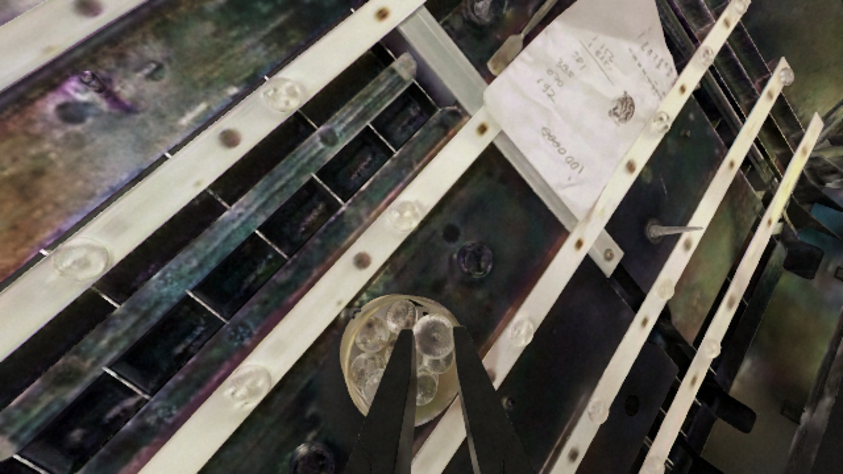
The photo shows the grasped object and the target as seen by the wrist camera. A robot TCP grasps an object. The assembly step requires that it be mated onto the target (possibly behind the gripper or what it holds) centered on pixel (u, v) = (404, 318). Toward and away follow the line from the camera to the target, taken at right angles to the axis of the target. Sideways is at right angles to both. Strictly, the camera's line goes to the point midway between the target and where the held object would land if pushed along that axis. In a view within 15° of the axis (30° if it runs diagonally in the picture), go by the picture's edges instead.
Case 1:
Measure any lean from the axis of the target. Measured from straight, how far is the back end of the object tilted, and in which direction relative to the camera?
24°, toward the camera

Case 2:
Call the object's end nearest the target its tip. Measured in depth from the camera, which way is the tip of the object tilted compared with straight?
Away from the camera
